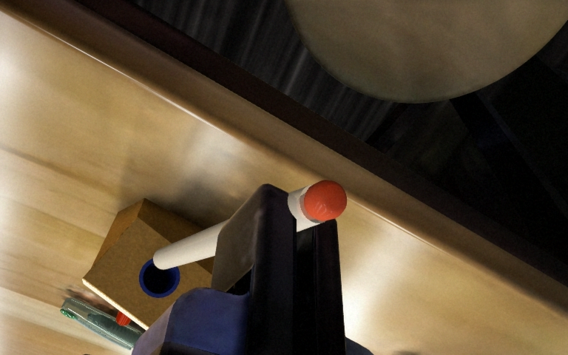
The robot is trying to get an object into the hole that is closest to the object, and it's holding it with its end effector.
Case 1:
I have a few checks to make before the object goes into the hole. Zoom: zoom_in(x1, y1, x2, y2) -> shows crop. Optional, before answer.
zoom_in(100, 200, 220, 320)
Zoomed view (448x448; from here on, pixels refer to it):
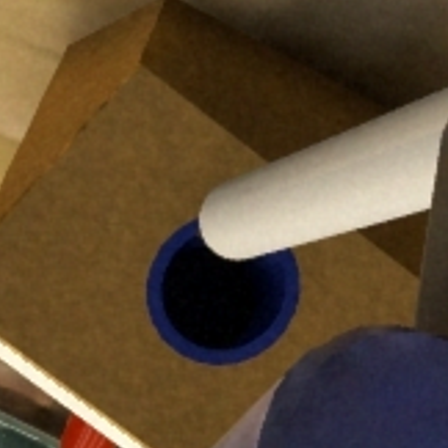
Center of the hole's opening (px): (224, 287)
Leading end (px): (199, 233)
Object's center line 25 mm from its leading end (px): (265, 209)
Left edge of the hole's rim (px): (161, 285)
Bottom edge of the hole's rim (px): (219, 350)
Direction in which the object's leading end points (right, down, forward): [-0.50, 0.25, 0.83]

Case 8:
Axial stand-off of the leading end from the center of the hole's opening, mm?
Can't tell exactly when looking along the axis: roughly 0 to 8 mm. A side view would help.
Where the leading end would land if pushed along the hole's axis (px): (195, 236)

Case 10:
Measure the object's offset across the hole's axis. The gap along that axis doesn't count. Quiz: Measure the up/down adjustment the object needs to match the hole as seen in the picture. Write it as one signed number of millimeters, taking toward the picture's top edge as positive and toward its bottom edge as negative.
-6 mm

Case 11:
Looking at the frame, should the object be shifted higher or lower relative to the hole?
Lower

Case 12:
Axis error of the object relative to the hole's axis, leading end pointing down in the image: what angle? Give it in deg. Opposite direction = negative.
0

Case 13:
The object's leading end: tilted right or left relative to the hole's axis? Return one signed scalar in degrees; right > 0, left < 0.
-8
